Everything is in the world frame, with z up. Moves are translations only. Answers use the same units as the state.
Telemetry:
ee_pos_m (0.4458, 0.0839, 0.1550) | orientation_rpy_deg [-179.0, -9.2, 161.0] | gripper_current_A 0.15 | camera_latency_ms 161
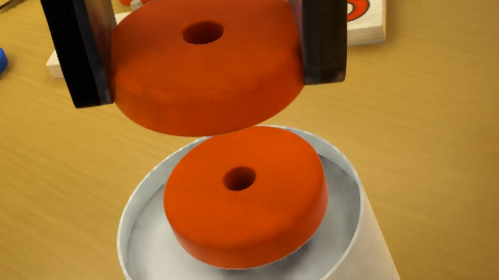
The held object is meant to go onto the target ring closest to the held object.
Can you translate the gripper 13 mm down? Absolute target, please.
(0.4458, 0.0839, 0.1420)
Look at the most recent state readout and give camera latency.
161 ms
